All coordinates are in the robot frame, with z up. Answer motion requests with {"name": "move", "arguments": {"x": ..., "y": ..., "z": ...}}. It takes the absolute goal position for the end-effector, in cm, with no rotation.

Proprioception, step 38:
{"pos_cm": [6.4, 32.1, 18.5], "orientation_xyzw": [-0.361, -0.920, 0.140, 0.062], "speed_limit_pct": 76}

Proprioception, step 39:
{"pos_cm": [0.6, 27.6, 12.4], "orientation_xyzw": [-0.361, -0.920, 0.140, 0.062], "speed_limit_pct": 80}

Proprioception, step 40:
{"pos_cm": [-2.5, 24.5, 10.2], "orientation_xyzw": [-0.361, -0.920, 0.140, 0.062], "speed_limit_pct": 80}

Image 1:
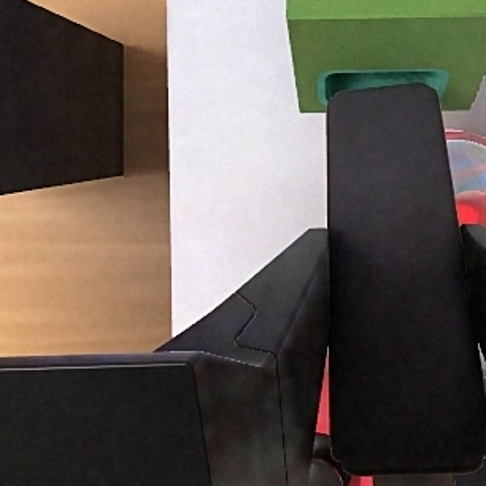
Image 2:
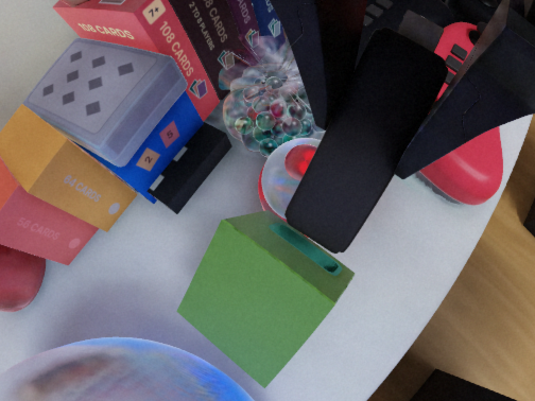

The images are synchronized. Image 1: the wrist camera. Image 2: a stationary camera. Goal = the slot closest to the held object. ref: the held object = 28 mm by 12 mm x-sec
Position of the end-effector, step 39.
[0.6, 27.6, 12.4]
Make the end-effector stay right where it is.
{"name": "move", "arguments": {"x": -2.5, "y": 24.5, "z": 10.2}}
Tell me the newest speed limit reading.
80%
